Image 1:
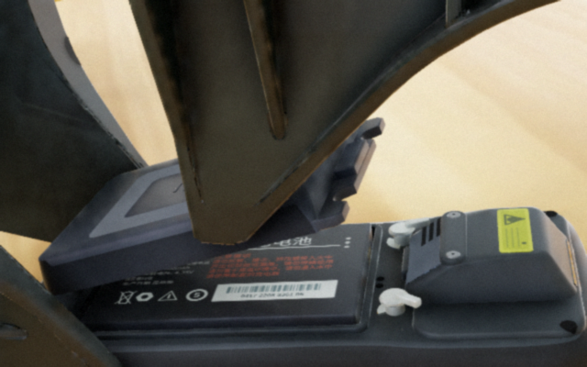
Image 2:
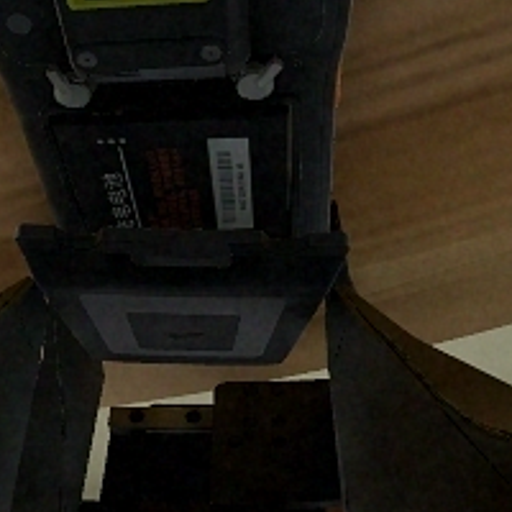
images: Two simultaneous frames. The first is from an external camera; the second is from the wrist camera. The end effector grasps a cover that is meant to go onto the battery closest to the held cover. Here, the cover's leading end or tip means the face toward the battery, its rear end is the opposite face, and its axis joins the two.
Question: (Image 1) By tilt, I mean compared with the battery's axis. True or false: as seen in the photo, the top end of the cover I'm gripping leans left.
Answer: True
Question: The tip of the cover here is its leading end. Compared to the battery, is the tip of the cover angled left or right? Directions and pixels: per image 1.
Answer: Right.
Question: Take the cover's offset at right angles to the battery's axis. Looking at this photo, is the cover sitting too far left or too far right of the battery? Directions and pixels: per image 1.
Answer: It's sitting too far left.
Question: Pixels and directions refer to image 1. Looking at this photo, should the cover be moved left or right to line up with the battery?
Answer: It should be moved right.
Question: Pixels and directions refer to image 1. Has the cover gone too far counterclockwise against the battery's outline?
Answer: No
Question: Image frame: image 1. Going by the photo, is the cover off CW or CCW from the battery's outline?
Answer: It's off 5.9° CW.
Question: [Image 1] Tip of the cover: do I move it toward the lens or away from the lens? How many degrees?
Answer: Away from the lens, 5.2°
